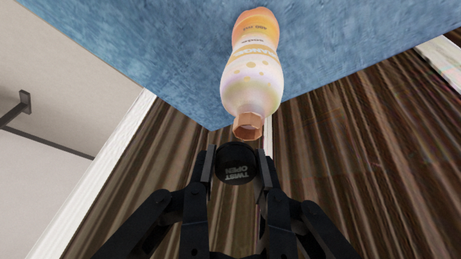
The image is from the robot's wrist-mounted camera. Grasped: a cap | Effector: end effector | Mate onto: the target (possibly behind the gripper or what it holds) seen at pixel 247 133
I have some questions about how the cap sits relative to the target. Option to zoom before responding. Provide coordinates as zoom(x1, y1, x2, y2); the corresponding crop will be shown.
zoom(180, 100, 280, 200)
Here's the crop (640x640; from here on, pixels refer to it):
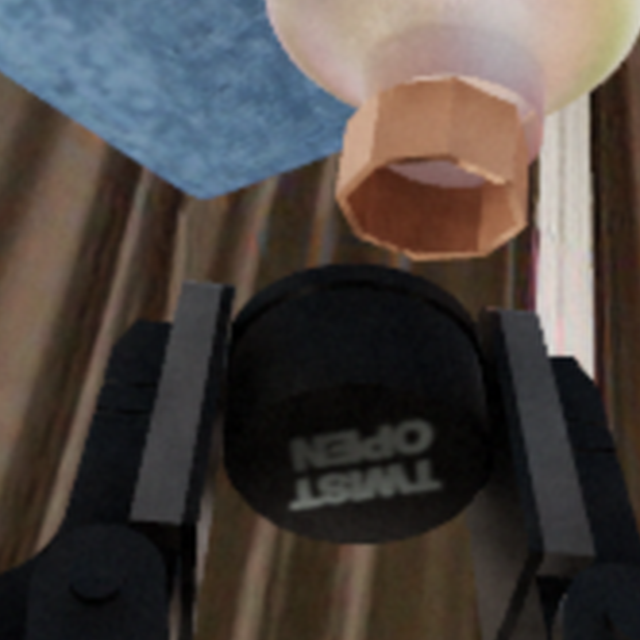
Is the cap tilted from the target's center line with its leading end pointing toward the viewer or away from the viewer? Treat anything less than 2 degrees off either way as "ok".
Away
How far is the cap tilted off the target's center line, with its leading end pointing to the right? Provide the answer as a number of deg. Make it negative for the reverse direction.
-7
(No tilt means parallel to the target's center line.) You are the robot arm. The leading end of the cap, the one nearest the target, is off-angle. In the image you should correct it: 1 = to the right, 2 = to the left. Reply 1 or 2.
1
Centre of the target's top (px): (430, 211)
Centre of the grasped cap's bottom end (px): (353, 359)
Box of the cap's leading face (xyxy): [224, 262, 482, 442]
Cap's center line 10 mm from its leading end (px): (353, 421)
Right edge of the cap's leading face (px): (481, 366)
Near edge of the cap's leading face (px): (356, 262)
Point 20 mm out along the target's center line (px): (417, 336)
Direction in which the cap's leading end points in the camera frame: [0.02, -0.60, 0.80]
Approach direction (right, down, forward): [0.14, -0.81, 0.57]
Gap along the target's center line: 25.2 mm
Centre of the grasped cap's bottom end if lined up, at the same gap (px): (413, 372)
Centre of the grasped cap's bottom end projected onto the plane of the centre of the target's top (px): (375, 199)
